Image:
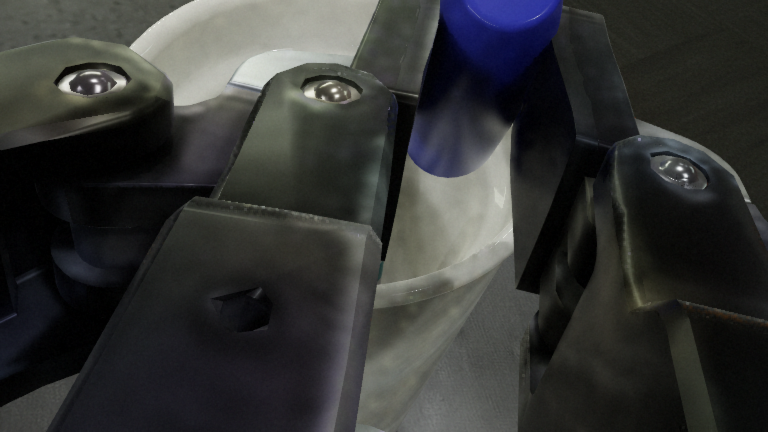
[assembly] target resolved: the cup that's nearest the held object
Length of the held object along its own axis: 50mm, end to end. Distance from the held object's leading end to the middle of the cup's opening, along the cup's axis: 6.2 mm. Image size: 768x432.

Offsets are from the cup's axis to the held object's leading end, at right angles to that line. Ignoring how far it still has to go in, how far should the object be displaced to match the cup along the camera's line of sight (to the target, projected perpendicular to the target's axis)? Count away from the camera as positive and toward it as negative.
+8.2 mm
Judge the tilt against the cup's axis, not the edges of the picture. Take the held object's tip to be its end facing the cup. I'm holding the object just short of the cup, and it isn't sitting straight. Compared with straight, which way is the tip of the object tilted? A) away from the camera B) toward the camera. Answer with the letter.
A
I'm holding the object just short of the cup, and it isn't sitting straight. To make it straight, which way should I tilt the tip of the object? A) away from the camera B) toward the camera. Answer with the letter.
B
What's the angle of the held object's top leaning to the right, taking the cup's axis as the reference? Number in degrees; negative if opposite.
0
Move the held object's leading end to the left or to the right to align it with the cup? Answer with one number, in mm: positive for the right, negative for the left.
-22.2
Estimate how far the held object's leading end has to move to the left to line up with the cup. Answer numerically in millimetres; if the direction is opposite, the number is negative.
22.2
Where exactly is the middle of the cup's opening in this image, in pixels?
[338, 105]
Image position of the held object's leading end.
[450, 132]
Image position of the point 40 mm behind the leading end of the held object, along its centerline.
[496, 27]
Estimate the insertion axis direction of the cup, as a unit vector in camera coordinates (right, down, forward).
[-0.12, 0.61, 0.78]
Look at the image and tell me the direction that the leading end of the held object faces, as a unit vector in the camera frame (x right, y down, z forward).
[-0.05, 0.22, 0.97]
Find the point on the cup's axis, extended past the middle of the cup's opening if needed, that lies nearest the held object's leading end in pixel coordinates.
[340, 81]
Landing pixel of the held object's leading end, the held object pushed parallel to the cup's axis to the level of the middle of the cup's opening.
[444, 155]
